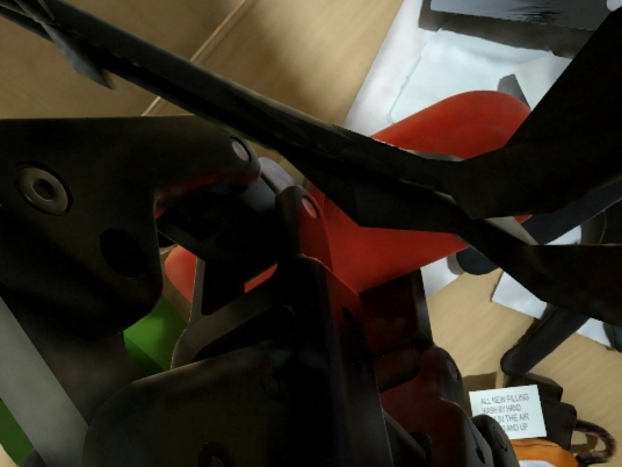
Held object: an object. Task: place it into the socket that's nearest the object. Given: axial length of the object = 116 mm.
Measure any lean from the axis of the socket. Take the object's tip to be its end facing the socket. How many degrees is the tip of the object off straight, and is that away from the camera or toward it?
4°, away from the camera
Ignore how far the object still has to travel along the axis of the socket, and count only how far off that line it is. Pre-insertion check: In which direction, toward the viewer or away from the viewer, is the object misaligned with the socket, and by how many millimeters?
Away from the viewer, 27.4 mm
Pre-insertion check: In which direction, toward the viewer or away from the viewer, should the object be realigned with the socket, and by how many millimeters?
Toward the viewer, 27.4 mm
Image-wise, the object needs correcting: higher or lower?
Lower
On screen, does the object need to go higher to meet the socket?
No
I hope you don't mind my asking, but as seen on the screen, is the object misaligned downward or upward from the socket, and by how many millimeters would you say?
Upward, 14.2 mm
